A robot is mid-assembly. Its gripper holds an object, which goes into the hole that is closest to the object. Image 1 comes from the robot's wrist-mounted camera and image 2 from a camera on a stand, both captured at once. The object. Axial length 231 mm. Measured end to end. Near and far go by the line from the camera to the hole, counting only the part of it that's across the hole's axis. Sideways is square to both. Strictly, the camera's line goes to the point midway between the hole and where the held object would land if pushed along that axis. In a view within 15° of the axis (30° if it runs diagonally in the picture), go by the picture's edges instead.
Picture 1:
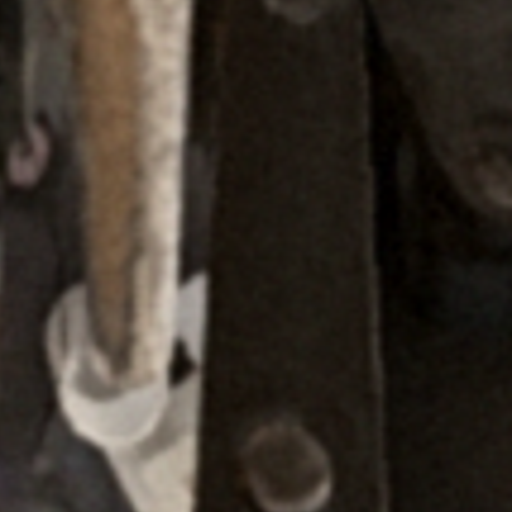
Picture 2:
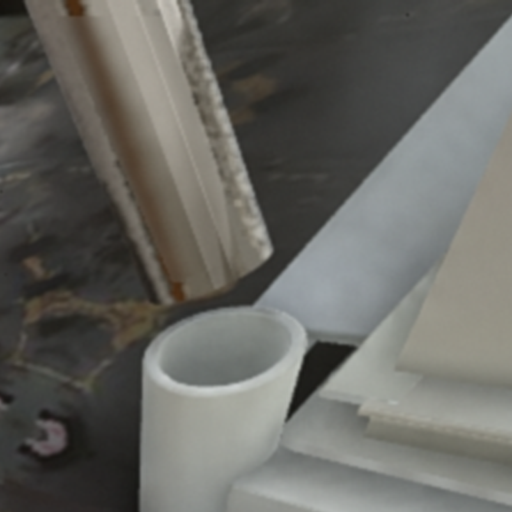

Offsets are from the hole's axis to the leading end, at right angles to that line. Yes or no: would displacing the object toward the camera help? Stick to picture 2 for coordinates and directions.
Yes
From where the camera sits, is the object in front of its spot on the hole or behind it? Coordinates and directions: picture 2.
behind
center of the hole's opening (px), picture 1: (114, 385)
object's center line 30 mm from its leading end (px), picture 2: (144, 108)
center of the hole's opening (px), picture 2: (220, 348)
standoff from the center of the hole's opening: 9.2 mm
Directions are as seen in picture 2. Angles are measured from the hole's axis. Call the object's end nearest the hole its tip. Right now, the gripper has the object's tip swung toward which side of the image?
Right
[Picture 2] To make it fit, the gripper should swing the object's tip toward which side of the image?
Left
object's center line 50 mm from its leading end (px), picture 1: (129, 239)
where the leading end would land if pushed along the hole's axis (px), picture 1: (125, 333)
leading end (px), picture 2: (206, 275)
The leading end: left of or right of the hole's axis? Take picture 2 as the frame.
left
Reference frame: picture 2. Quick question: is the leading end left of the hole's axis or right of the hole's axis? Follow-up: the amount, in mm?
left, 2.9 mm
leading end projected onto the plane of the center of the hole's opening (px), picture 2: (202, 316)
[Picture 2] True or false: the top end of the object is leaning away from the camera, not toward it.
True
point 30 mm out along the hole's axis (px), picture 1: (129, 422)
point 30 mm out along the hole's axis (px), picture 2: (243, 195)
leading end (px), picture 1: (130, 342)
